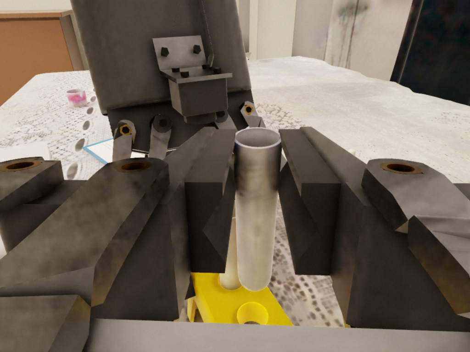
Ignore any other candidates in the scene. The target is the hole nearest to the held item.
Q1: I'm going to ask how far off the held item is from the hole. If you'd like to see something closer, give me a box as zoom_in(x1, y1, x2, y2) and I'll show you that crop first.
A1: zoom_in(190, 152, 390, 352)
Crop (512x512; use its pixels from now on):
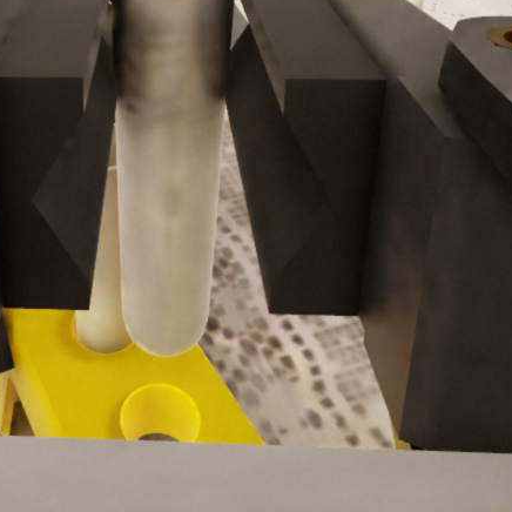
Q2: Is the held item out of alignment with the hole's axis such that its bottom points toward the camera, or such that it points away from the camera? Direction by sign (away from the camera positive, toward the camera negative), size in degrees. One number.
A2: 1
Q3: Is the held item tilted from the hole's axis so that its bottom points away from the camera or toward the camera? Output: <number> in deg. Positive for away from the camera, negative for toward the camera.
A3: 1
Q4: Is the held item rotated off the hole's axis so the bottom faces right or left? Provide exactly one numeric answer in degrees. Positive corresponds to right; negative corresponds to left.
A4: 1
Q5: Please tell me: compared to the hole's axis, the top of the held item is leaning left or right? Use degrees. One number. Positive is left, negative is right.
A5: 1
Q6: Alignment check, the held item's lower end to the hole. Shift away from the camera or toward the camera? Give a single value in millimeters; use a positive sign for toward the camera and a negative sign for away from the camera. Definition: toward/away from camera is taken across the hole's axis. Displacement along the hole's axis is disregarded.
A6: -2.3
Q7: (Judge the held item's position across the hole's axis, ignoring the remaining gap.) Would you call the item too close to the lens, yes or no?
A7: Yes
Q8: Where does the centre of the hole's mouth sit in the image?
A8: [160, 418]
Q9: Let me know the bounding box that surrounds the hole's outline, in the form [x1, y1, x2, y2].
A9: [122, 385, 198, 455]
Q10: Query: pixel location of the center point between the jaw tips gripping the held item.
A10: [171, 17]
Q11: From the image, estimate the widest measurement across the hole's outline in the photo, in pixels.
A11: 76 px
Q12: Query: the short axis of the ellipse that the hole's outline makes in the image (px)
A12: 69 px
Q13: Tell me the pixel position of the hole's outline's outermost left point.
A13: [122, 415]
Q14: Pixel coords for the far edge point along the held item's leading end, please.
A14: [165, 302]
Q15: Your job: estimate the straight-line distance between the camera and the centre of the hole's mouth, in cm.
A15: 17.7 cm
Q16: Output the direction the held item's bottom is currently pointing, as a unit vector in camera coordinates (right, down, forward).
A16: [0.02, 0.84, 0.54]
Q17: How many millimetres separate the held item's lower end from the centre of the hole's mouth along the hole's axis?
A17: 30.5 mm
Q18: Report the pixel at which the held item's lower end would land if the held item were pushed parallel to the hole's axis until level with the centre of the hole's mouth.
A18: [160, 429]
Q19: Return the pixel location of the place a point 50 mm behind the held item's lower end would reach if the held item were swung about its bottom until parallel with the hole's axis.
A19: [174, 113]
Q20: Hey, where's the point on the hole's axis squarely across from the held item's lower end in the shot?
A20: [164, 321]
